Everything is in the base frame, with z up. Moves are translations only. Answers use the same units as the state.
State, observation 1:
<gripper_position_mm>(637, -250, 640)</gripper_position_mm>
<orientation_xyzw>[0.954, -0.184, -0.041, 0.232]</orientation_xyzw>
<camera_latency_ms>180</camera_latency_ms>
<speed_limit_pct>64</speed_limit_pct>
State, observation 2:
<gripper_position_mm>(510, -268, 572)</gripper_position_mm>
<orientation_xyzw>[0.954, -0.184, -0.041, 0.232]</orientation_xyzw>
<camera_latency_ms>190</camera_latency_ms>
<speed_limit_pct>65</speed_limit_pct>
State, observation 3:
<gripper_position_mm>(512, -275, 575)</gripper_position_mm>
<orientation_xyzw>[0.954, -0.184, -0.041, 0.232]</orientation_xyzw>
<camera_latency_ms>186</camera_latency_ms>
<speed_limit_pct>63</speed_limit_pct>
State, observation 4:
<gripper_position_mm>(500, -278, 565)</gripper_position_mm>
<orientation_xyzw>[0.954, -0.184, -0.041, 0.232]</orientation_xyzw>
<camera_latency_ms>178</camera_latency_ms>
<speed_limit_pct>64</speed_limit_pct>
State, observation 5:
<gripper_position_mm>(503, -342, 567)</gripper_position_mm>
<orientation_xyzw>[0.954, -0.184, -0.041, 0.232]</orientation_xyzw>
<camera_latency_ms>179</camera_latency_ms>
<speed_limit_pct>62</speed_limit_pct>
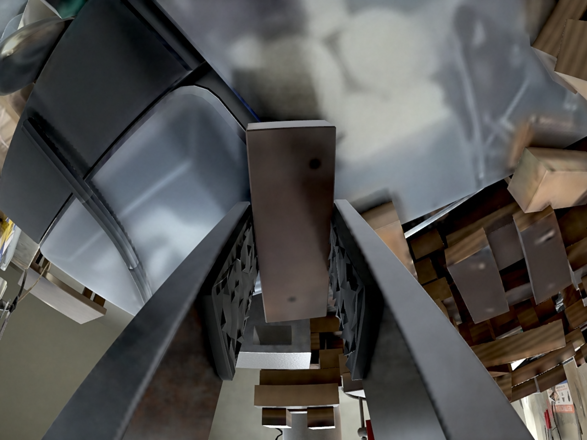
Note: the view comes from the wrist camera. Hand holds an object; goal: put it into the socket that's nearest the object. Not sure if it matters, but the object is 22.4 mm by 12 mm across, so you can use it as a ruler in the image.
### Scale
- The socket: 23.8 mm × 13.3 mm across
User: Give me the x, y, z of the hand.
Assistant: (503, -342, 567)
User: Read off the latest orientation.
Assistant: [0.954, -0.184, -0.041, 0.232]
